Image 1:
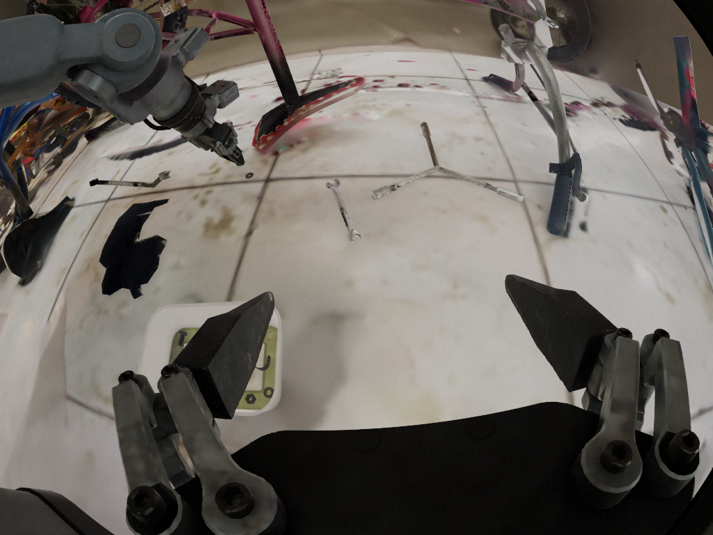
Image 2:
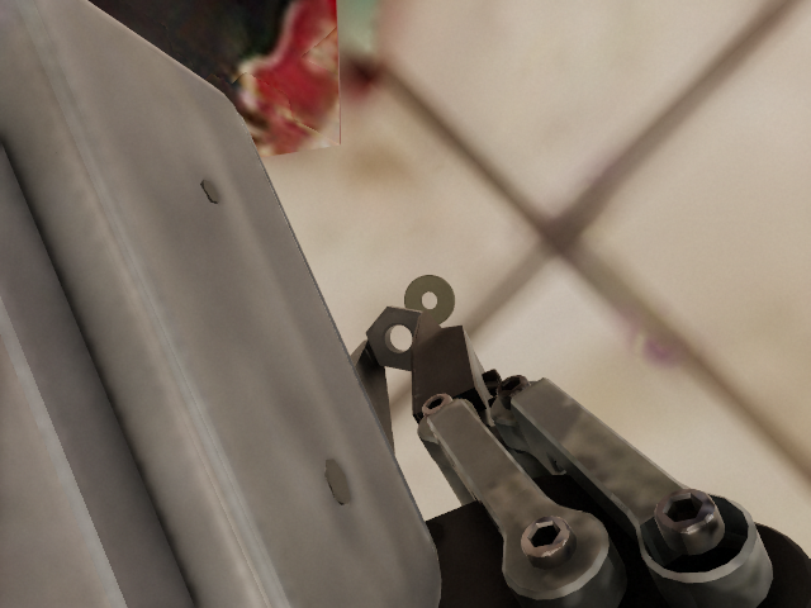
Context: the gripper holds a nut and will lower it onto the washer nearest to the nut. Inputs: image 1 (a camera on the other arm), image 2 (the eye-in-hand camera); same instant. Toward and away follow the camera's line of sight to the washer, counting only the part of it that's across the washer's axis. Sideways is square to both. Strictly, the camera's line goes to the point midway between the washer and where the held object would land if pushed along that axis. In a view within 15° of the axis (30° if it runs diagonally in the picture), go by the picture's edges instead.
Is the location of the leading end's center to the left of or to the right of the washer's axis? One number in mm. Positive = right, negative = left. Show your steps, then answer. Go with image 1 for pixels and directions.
Leading end at (240, 163), washer at (249, 175)
Gap along the axis ≈ 34.0 mm
Pushed straight on, it lands at (246, 177)
Its miss has a component of 3.7 px left
Scale that way ≈ 0.54 px/mm
Offset = 3.7 / 0.54 = 6.9 mm
=> -6.9
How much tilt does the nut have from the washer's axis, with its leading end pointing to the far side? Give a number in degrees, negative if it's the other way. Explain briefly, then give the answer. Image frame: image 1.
If it were straight, the nut would be seen about 58° from end-on
It's seen about 52° from end-on
Its rear end leans 58 - 52 = 6° to the near side, so its leading end points to the far side
=> 6
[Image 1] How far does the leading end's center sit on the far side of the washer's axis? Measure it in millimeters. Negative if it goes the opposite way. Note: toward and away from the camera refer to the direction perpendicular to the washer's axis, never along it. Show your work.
Image 1: leading end at (240, 163), washer at (249, 175)
Image 2: leading end at (403, 336), washer at (428, 300)
Let g be the gap along the axis, d the offset away from image 1's camera, and s the offset to the right in image 1
s ≈ -6.8 mm
In image 1 it looks 25.8 mm out along the axis: 0.82 g + 0.57 d = 25.8
In image 2 it looks 8.4 mm out along the axis: 0.26 g + 0.87 d - 0.41 s = 8.4
Solving: g = 34.1 mm, d = -3.7 mm
=> -3.7
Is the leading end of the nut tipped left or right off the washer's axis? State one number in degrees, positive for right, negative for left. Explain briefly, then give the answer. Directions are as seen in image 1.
Leading end at (240, 163)
10 mm back along its center line: (238, 159)
If it were straight, that would be at (238, 159)
The difference has a component of 0.4 px right
At about 0.57 px/mm, that's 0.4 / 0.57 = 0.7 mm
Its rear end leans asin(0.7 / 10) = 4° that way, so its leading end points left
=> -4
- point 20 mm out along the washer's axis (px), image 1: (245, 166)
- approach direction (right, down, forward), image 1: [0.08, 0.54, 0.84]
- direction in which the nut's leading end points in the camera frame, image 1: [-0.02, 0.49, 0.87]
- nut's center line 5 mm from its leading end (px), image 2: (400, 338)
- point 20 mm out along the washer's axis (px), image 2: (410, 305)
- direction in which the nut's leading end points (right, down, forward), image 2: [0.17, -0.02, 0.98]
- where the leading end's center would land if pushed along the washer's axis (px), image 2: (435, 324)
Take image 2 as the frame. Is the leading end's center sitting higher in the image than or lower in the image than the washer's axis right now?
lower
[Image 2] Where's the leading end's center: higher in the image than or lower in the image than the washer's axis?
lower
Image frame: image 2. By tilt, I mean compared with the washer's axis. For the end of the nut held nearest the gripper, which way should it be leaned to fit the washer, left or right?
left
